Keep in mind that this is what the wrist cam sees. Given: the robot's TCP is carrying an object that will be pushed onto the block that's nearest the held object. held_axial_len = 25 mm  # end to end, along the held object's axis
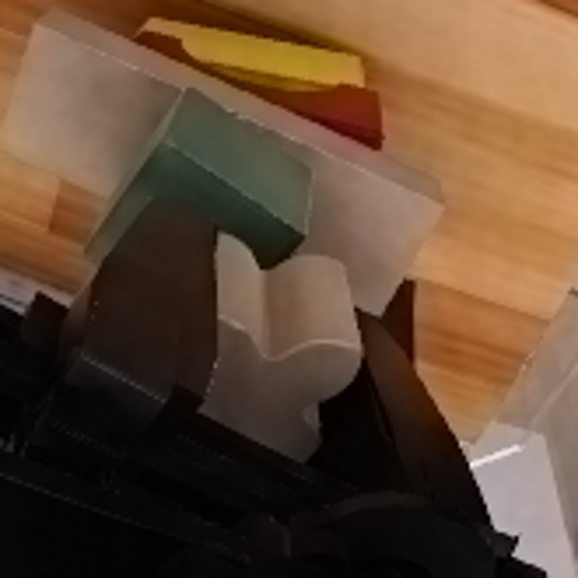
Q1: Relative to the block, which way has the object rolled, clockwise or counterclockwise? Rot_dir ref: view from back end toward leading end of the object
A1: Counterclockwise
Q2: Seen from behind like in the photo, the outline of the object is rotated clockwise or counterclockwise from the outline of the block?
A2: counterclockwise
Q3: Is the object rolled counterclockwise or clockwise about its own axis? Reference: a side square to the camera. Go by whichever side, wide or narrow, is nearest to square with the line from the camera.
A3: Clockwise
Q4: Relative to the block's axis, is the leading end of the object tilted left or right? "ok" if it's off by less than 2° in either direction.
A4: Left
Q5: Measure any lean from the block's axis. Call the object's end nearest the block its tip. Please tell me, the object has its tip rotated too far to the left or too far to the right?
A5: Too far to the left.
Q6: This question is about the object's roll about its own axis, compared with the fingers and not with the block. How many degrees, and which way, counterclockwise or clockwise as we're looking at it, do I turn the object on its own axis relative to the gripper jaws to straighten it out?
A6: 18 degrees clockwise
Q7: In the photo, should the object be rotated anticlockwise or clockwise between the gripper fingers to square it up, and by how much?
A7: It should be rotated 18° clockwise between the fingers.
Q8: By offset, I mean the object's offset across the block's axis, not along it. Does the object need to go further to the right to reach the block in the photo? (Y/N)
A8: N
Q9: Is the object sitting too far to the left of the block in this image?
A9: No
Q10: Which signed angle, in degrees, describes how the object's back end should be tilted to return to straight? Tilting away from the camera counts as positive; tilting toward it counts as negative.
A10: +2°
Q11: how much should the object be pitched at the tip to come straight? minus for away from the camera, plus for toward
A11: +2°
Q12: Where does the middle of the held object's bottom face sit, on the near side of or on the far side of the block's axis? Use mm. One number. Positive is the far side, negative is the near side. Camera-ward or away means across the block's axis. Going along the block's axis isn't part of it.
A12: 2
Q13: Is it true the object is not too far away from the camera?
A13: No
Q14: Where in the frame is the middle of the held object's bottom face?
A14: (250, 305)
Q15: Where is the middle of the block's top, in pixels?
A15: (189, 251)
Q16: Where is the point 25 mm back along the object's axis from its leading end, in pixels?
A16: (254, 402)
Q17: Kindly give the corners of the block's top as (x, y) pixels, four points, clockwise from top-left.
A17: (163, 140), (309, 238), (213, 349), (78, 262)
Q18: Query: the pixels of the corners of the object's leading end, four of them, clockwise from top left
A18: (197, 221), (347, 259), (298, 380), (158, 348)
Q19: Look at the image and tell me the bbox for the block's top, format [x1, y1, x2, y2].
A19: [78, 140, 309, 349]
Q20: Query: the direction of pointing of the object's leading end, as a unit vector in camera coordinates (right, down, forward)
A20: [-0.02, -0.34, 0.94]
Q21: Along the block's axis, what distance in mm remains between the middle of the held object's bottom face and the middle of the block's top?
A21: 9 mm
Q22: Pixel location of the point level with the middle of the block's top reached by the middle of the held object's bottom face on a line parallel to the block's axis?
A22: (255, 278)
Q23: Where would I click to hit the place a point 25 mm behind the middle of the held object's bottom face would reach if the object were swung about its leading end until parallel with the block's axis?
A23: (230, 403)
